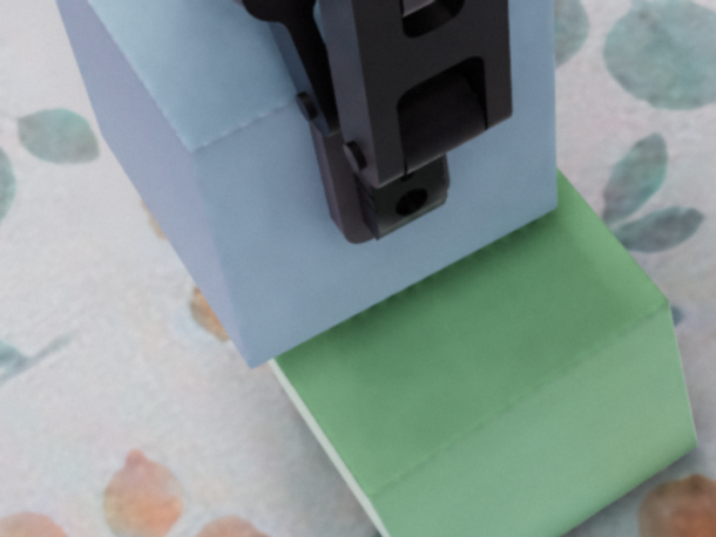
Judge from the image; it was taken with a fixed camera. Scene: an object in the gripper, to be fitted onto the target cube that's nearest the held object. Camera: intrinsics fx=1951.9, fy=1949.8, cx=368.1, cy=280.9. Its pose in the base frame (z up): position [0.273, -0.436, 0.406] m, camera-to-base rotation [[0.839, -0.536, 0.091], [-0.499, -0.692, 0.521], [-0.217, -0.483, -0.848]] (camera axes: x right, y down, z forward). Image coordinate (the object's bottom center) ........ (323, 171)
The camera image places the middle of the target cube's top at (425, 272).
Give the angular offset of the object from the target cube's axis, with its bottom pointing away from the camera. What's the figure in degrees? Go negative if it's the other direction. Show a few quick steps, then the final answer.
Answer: Bottom at (323, 171)
10 mm back along its center line: (317, 141)
If it were straight, that would be at (312, 145)
The difference has a component of 1.3 px away from the camera
At about 4.01 px/mm, that's 1.3 / 4.01 = 0.3 mm
Its top leans asin(0.3 / 10) = 2° that way, so its bottom points toward the camera
So: -2
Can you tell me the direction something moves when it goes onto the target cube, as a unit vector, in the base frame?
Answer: [0.00, 0.00, -1.00]
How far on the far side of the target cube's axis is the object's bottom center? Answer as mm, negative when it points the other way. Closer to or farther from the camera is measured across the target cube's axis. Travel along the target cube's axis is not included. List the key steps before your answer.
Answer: Bottom at (323, 171), target cube at (425, 272)
Gap along the axis ≈ 7.9 mm
Pushed straight on, it lands at (332, 191)
Its miss has a component of 110.9 px away from the camera
Scale that way ≈ 4.07 px/mm
Offset = 110.9 / 4.07 = 27.2 mm
So: +27.2
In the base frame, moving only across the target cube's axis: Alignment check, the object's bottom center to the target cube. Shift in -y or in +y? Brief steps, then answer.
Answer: Move right ≈ 11.2 mm, along [0.98, -0.20, 0.00]
Move away from the camera ≈ -27.3 mm, along [0.20, 0.98, 0.00]
y: 11.2 × -0.2 + -27.3 × 0.98 = -29.0 mm
So: -y
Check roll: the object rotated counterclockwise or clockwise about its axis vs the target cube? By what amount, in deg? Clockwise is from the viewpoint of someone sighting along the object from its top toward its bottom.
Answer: 1° clockwise
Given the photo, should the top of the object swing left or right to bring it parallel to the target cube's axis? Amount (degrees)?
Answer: 8° left
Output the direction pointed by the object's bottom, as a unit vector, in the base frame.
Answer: [-0.14, -0.01, -0.99]
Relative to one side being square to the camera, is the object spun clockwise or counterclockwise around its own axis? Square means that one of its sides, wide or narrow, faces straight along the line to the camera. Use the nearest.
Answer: counterclockwise
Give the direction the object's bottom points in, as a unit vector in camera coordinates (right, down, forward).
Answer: [0.10, 0.56, 0.82]
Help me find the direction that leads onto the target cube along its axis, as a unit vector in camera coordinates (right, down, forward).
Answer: [0.22, 0.48, 0.85]
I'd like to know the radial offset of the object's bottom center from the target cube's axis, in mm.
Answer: 29.5
